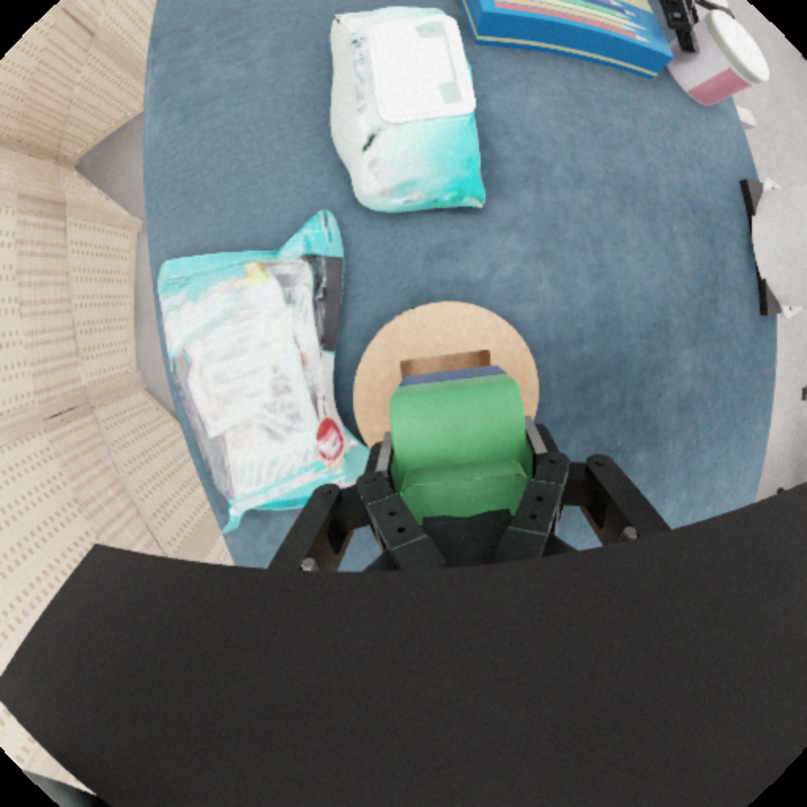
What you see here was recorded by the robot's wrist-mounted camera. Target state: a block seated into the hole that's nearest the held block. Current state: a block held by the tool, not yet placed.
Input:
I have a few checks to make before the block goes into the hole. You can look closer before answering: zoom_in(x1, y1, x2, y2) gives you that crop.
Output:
zoom_in(360, 290, 560, 490)
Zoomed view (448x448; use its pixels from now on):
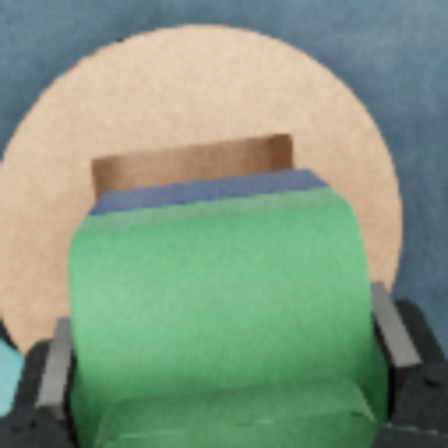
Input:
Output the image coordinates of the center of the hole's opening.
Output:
(203, 244)
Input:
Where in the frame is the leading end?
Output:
(217, 281)
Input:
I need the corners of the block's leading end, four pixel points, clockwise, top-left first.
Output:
(100, 192), (310, 166), (327, 366), (128, 388)
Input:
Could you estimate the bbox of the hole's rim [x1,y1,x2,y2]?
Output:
[89, 132, 305, 352]
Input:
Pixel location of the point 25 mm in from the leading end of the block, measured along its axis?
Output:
(220, 306)
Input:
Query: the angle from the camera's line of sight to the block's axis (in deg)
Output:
15
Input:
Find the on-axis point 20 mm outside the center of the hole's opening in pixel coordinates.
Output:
(215, 260)
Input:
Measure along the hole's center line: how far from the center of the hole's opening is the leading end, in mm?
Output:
Hard to tell at this size: about 8 to 35 mm. A closer look would settle it.
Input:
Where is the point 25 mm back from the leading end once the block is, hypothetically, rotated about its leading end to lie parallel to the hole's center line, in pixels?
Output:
(235, 308)
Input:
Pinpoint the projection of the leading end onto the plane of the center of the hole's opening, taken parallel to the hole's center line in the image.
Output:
(203, 261)
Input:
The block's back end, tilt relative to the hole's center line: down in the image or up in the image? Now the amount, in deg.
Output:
1° up
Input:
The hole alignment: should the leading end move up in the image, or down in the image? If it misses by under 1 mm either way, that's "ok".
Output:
up
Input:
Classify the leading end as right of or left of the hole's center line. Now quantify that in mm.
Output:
0.3 mm right
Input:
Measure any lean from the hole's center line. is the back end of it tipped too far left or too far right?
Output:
left
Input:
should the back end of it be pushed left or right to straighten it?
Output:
right
